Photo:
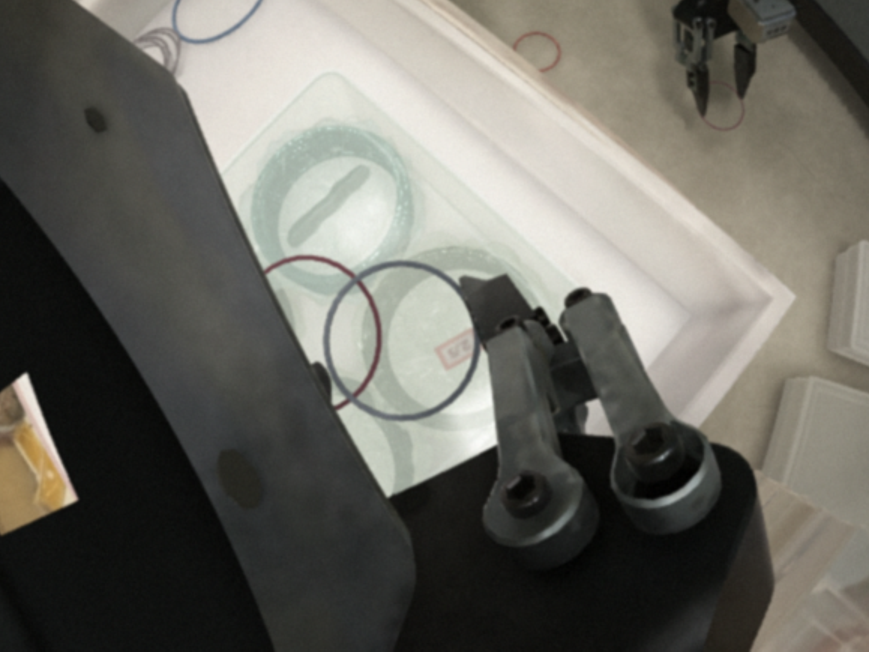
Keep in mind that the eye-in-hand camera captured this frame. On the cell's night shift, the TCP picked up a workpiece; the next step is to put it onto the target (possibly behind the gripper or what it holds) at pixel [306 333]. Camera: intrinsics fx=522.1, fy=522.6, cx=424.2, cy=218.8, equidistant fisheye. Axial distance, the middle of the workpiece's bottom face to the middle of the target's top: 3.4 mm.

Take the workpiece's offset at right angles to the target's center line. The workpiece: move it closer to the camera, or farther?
Farther
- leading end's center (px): x=399, y=340
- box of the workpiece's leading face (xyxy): [325, 261, 480, 420]
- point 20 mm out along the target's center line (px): x=280, y=329
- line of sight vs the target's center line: 23.7°
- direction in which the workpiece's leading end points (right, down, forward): [0.19, 0.24, 0.95]
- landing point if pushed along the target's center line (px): x=402, y=341
